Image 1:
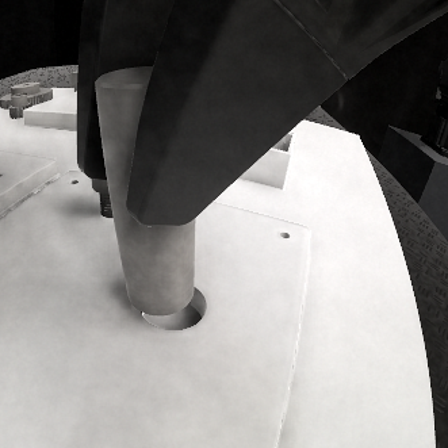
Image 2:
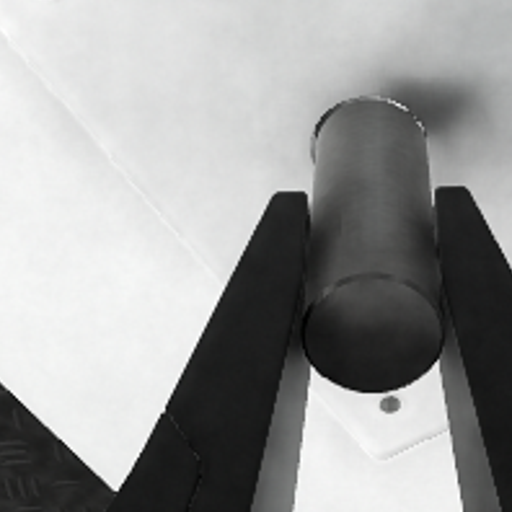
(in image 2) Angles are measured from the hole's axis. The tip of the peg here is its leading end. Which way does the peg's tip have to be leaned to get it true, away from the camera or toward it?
Toward
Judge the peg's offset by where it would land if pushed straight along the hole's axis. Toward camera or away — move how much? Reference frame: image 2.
3.6 mm away from the camera.
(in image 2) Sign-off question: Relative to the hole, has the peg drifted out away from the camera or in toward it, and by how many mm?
In toward the camera, 3.6 mm
